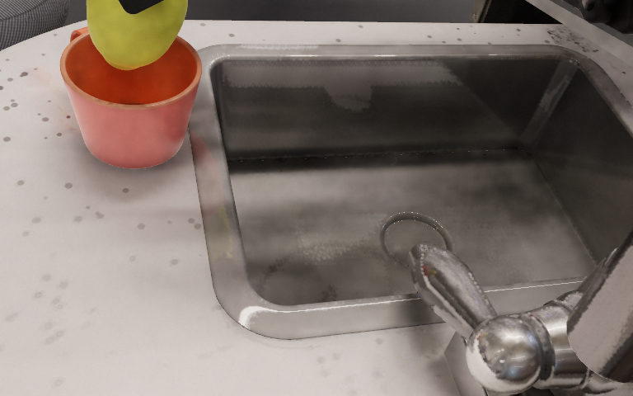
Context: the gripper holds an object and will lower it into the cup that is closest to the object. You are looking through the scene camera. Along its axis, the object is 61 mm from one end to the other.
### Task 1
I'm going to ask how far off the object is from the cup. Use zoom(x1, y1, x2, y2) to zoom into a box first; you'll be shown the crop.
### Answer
zoom(30, 0, 300, 270)
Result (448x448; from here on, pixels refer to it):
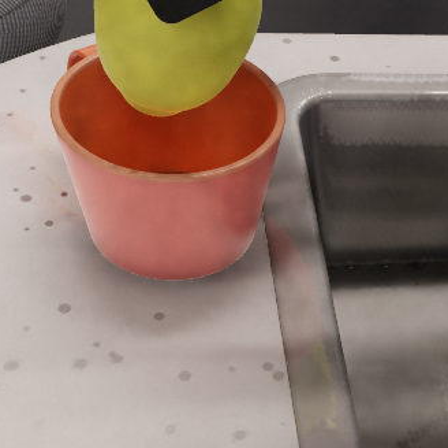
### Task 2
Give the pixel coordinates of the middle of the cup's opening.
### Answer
[170, 104]
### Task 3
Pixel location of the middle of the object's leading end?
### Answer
[152, 104]
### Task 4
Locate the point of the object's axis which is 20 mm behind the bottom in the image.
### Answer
[167, 39]
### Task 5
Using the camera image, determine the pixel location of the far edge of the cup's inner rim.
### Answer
[167, 42]
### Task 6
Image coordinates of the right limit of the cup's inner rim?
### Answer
[277, 105]
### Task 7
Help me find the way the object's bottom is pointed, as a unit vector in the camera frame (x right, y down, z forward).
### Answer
[-0.36, 0.65, 0.67]
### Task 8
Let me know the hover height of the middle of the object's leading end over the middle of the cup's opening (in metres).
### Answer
0.0006 m
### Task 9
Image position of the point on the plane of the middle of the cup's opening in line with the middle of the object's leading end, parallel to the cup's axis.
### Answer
[152, 105]
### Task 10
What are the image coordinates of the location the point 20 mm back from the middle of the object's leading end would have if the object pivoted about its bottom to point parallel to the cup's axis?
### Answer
[149, 35]
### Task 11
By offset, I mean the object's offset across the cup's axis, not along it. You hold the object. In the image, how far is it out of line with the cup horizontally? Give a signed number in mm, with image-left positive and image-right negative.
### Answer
+4.4 mm
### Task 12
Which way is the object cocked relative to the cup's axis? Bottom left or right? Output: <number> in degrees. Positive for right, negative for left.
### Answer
-12.0
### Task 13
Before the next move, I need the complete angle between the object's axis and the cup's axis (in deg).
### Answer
12.1°
